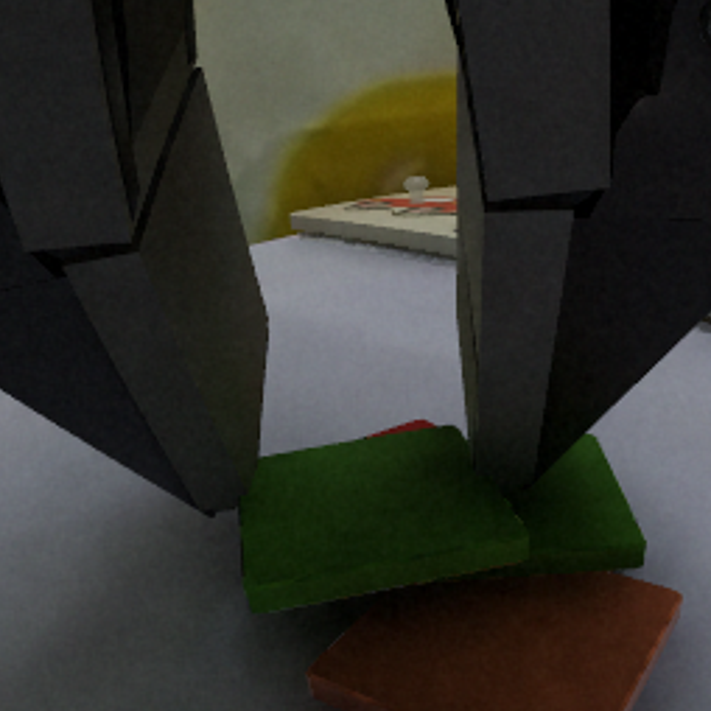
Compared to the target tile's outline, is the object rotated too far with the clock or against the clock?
against
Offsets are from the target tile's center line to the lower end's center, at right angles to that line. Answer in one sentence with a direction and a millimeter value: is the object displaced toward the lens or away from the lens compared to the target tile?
It is displaced 5.2 mm toward the lens.
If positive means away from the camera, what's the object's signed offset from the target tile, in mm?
-5.2 mm
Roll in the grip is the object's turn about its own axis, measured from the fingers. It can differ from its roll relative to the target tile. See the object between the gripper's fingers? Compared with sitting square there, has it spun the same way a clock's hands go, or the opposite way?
It has spun the opposite way to a clock's hands, by 12°.
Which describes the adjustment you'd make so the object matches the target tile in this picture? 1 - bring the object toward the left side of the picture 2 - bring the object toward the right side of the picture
2
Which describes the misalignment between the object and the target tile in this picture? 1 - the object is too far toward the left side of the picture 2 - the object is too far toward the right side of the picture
1
